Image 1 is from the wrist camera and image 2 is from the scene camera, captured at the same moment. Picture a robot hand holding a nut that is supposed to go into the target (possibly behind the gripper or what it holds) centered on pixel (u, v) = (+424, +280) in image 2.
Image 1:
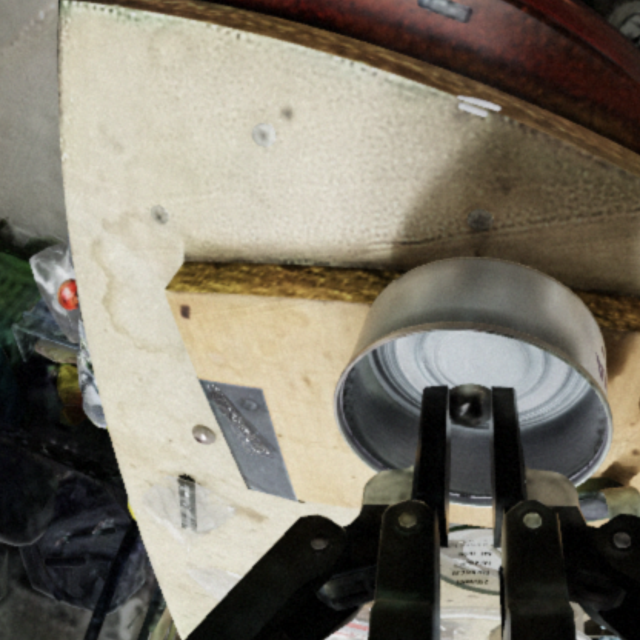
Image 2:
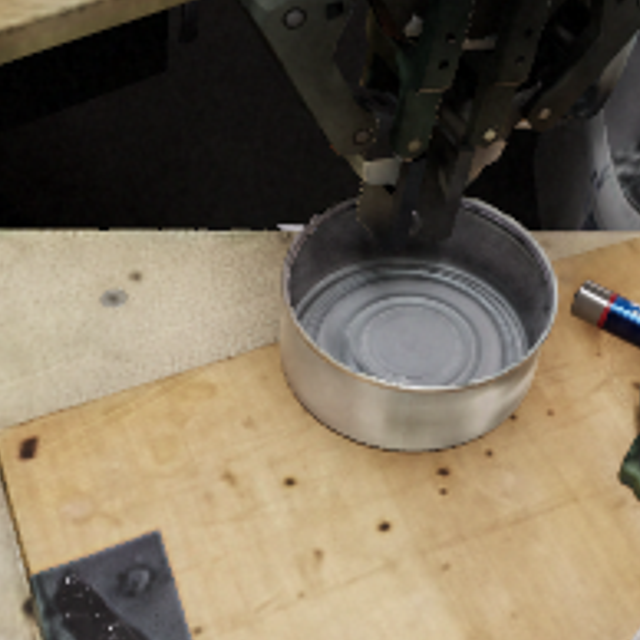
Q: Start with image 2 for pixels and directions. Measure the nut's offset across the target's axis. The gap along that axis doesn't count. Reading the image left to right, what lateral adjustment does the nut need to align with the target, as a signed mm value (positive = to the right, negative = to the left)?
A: +11 mm
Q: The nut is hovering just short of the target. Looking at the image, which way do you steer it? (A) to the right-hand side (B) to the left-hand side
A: A
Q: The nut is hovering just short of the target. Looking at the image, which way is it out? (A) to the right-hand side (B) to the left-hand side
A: B
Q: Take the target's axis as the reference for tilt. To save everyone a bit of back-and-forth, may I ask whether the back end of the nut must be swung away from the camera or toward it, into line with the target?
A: Toward
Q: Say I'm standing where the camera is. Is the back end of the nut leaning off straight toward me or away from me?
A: Away
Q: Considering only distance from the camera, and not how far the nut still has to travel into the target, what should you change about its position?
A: Move it closer to the camera
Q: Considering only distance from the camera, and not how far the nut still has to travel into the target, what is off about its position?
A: It is too far from the camera
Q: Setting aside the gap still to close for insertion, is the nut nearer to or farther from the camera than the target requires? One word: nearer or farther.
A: farther
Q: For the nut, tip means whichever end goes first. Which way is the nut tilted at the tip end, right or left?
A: Left
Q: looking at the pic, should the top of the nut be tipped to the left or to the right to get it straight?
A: left
